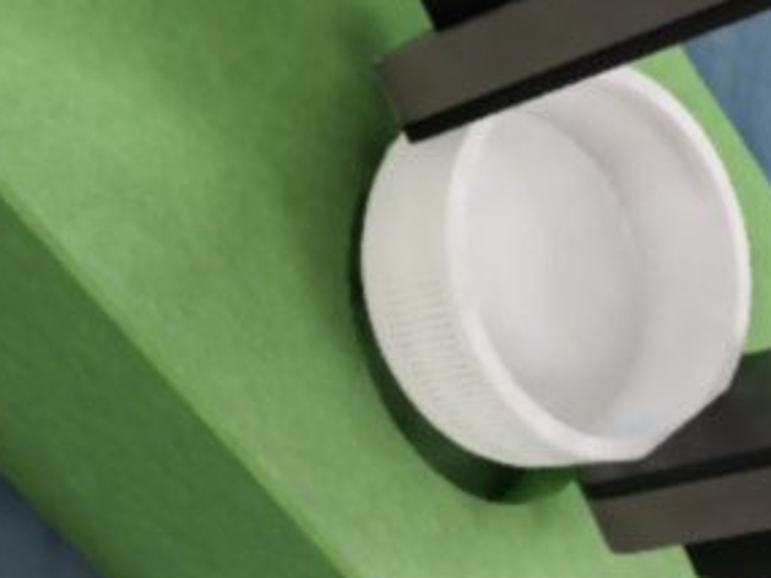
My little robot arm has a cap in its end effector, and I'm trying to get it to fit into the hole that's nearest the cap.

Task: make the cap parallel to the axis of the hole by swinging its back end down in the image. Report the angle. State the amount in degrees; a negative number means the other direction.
-3
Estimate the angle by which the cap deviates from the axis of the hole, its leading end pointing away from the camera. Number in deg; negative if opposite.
+11
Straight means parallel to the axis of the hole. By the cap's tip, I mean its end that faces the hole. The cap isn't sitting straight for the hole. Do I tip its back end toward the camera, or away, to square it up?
Away
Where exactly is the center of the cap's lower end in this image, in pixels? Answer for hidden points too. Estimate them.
[503, 280]
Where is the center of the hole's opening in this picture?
[491, 311]
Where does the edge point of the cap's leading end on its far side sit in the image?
[631, 244]
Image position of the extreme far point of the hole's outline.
[602, 277]
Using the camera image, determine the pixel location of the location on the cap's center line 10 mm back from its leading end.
[583, 262]
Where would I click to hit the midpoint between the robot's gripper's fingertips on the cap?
[607, 251]
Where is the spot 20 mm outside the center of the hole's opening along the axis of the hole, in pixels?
[679, 257]
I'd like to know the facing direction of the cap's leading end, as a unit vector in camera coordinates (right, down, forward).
[-0.70, 0.10, 0.70]
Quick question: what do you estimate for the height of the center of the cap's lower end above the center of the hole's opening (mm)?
3.0 mm
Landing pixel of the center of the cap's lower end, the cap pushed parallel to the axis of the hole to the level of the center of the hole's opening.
[477, 288]
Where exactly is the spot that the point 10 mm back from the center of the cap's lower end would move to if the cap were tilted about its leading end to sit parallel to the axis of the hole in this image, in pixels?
[596, 252]
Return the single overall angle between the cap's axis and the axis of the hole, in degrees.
11°
